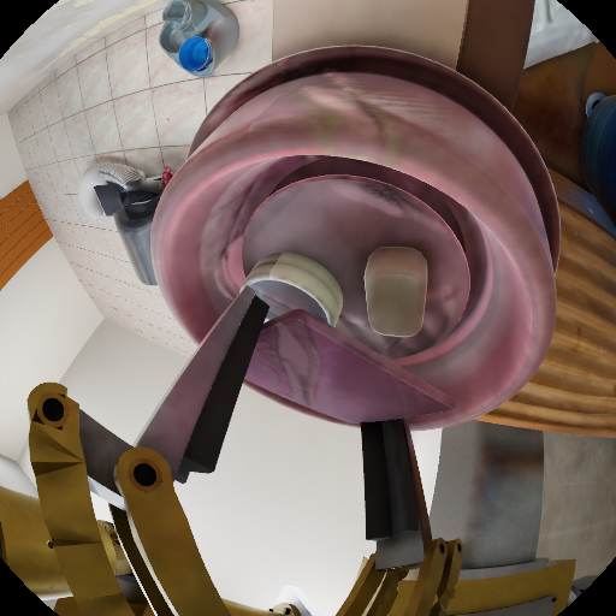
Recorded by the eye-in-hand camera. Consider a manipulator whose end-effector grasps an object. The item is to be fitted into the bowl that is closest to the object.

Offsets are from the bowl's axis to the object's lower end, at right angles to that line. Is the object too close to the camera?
No.
